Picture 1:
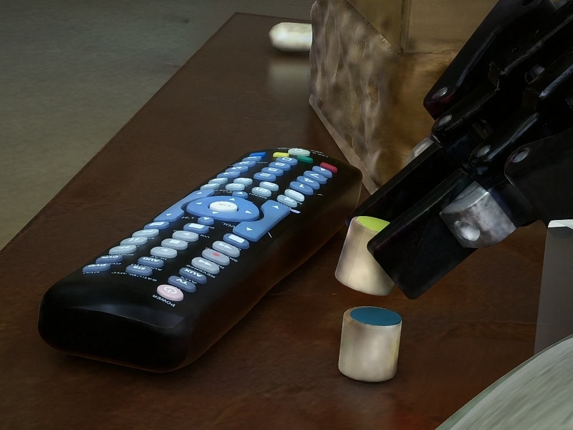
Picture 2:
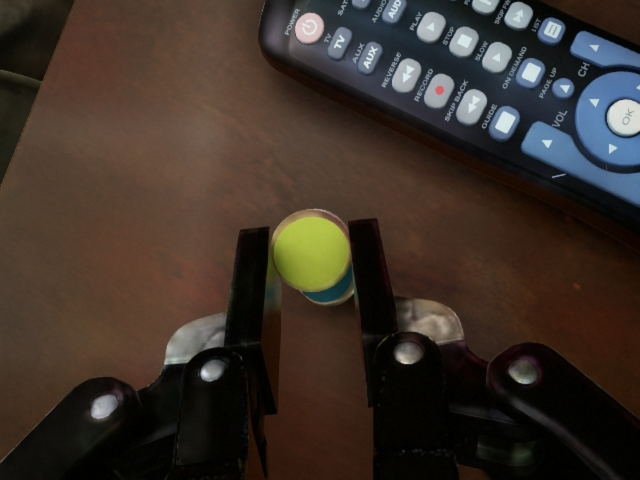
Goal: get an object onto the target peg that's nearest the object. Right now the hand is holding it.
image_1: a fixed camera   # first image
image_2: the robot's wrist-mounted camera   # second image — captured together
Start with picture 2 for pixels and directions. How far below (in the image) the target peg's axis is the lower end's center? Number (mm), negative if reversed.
-4.7

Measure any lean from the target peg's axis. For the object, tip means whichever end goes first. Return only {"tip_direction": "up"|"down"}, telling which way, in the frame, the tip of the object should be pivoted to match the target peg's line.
{"tip_direction": "down"}

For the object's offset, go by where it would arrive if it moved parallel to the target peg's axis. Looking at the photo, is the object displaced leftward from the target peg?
Yes

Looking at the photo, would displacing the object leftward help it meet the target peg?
No
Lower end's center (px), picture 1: x=363, y=284
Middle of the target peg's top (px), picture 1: x=372, y=315
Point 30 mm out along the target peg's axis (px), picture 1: x=382, y=222
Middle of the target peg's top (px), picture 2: x=326, y=268
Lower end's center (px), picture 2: x=314, y=245
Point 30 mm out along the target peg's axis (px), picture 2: x=321, y=255
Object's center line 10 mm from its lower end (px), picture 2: x=313, y=248
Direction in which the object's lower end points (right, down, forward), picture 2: [0.04, -0.05, 1.00]
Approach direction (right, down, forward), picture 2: [0.04, 0.14, 0.99]
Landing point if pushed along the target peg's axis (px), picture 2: x=317, y=251
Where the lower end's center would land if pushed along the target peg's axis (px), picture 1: x=359, y=317

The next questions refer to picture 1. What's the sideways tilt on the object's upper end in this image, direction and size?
Right, 11.0°
